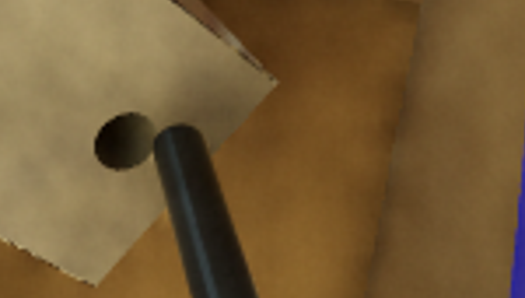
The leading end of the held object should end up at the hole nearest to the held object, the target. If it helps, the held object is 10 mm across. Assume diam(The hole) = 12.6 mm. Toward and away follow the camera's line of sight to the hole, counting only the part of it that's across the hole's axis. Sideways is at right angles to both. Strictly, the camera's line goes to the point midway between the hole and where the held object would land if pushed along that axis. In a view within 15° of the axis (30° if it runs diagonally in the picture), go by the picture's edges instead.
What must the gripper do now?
Tilt the held object's back end 11° right, pivoting on its leading end. Move the held object 8.1 mm left. Then guide it straight in.
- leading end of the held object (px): x=176, y=139
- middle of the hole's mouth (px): x=126, y=141
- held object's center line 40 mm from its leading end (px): x=221, y=290
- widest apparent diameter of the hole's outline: 67 px
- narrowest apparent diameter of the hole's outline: 53 px
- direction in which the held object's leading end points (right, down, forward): [-0.16, -0.57, 0.81]
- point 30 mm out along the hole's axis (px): x=182, y=231
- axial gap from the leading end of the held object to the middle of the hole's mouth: 7.8 mm
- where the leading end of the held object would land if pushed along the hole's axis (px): x=162, y=119
